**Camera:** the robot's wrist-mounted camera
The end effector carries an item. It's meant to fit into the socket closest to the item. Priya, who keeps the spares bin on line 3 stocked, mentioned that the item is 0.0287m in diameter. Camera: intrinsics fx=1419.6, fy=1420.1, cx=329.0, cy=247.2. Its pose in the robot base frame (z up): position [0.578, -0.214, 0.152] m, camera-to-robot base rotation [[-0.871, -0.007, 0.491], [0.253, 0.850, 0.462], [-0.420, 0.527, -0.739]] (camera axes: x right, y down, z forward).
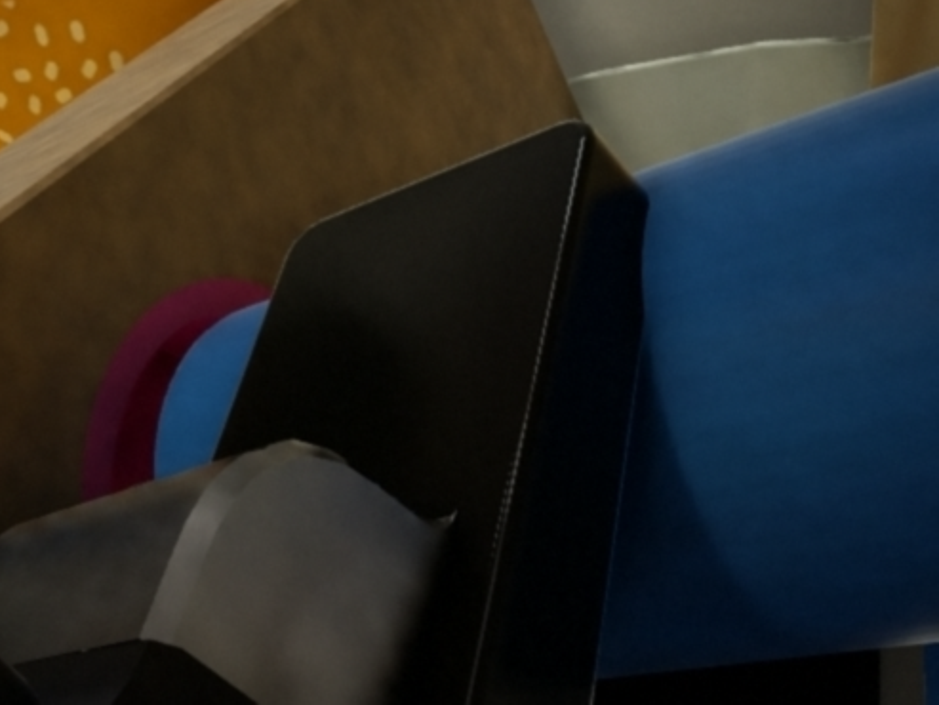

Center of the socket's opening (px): x=256, y=507
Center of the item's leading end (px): x=293, y=502
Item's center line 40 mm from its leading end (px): x=826, y=380
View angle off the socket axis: 49°
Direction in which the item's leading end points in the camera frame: [-0.76, 0.28, 0.59]
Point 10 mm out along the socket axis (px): x=362, y=494
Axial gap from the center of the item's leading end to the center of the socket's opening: 5.5 mm
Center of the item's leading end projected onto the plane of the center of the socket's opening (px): x=237, y=509
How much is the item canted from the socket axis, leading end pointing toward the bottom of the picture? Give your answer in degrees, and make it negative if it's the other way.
4
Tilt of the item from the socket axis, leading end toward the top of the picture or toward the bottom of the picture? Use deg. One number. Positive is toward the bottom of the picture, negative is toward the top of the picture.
4
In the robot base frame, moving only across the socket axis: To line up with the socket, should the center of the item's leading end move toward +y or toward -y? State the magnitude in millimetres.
+y, 1.3 mm
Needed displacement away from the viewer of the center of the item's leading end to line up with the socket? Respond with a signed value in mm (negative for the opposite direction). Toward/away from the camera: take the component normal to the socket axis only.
2.2
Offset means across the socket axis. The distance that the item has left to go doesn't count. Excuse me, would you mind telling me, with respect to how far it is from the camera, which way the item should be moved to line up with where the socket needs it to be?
Farther from the camera
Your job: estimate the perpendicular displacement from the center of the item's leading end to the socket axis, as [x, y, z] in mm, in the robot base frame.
[-0.3, 1.3, -1.8]
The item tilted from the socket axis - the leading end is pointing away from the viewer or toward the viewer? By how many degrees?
Away, 2°
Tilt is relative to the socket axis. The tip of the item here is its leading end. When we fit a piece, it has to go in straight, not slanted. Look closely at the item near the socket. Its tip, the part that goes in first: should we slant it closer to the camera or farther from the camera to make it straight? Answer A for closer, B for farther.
A
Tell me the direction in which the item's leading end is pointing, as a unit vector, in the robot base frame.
[0.95, 0.32, 0.02]
